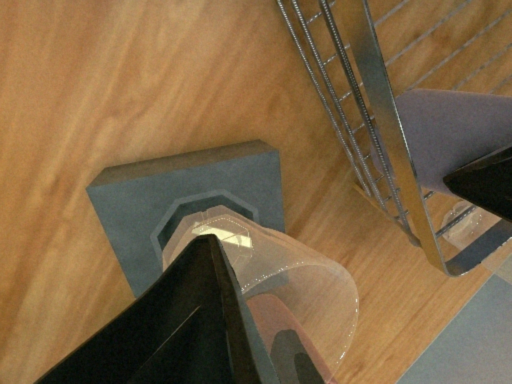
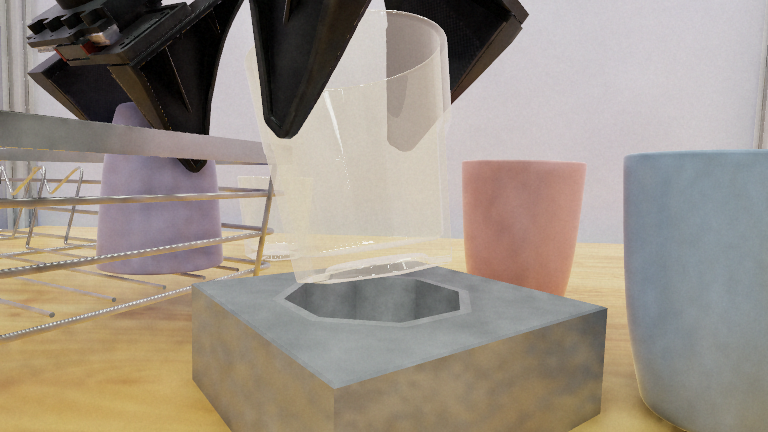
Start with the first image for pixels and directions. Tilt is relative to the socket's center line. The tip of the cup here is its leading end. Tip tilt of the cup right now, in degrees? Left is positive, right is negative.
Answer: +11°
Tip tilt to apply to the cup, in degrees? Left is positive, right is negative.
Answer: -11°
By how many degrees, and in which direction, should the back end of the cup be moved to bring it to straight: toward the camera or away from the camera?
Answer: 4°, away from the camera
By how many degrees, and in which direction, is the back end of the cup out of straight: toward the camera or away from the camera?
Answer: 4°, toward the camera
